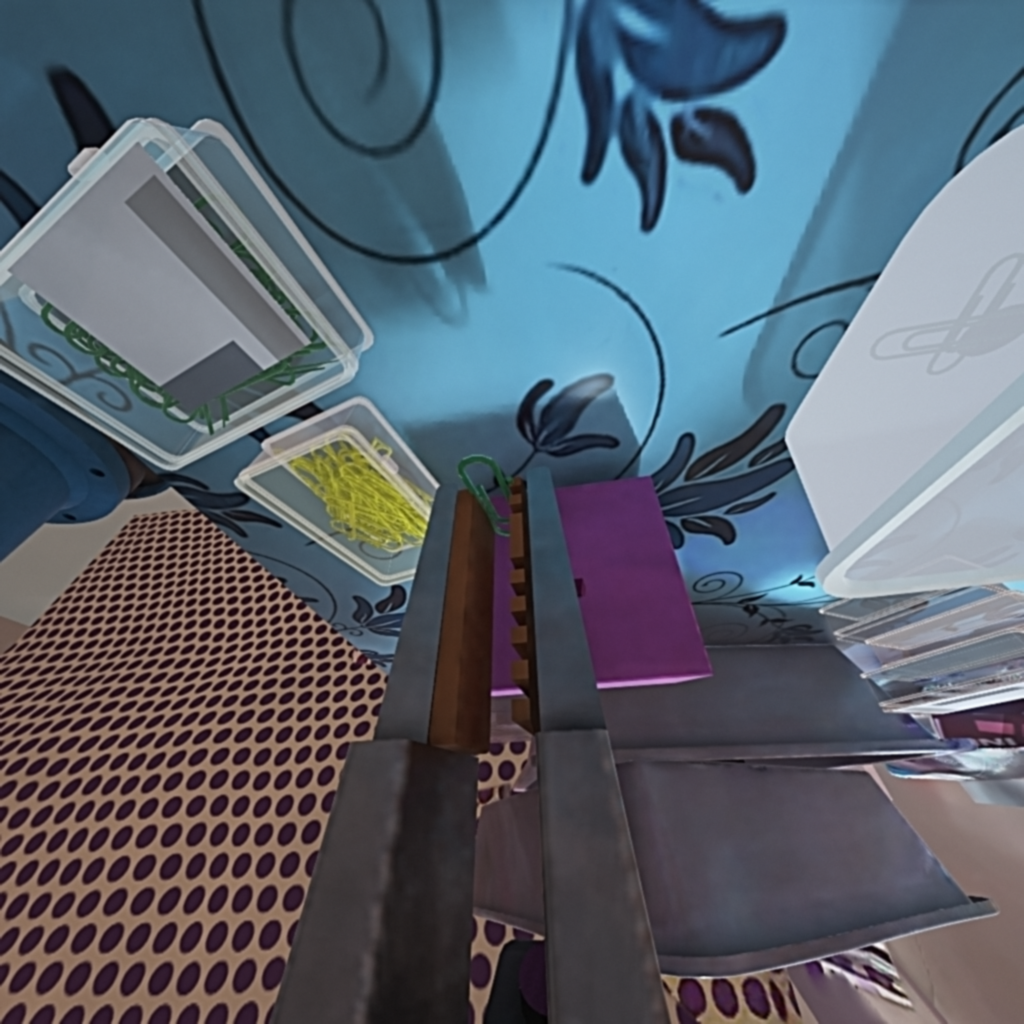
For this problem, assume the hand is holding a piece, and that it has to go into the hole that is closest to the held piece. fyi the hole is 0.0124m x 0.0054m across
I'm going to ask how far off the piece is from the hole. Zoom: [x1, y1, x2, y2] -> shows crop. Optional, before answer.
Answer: [440, 430, 650, 640]
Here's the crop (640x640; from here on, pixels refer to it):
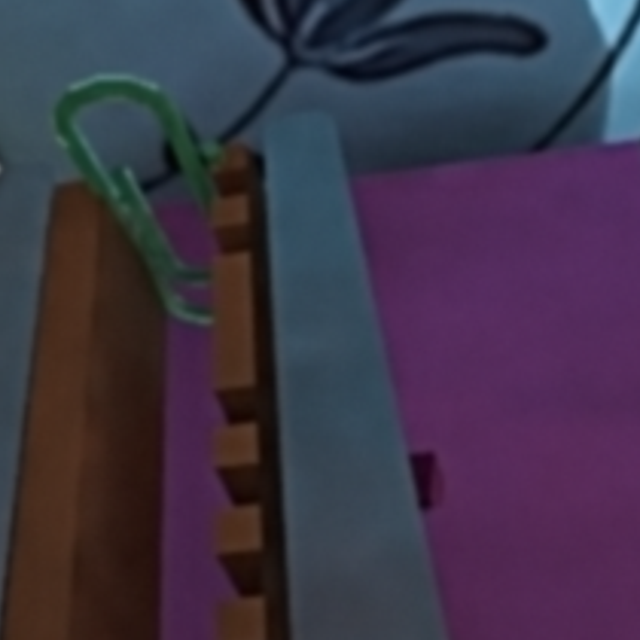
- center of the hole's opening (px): (379, 484)
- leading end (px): (230, 317)
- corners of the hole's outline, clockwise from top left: (313, 464), (439, 450), (449, 504), (319, 518)
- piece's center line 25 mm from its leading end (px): (134, 128)
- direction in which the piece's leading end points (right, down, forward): [0.21, 0.46, 0.86]
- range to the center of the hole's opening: 10.6 cm
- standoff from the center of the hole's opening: 32.2 mm
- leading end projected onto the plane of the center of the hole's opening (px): (278, 453)
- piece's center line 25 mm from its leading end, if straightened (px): (160, 118)

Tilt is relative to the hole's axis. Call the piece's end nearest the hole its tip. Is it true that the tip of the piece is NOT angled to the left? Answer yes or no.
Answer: yes

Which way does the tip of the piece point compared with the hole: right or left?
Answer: Right

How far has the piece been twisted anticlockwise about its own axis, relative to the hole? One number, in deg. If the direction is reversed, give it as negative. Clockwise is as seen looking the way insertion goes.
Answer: -1.3

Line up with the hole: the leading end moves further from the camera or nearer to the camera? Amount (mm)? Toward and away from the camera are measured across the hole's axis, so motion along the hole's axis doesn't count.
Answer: nearer, 5.1 mm

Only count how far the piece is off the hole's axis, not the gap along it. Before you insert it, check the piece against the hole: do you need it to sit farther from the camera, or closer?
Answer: Closer

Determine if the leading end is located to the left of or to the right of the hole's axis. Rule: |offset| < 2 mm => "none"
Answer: left

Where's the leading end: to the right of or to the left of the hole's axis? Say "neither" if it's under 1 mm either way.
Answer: left
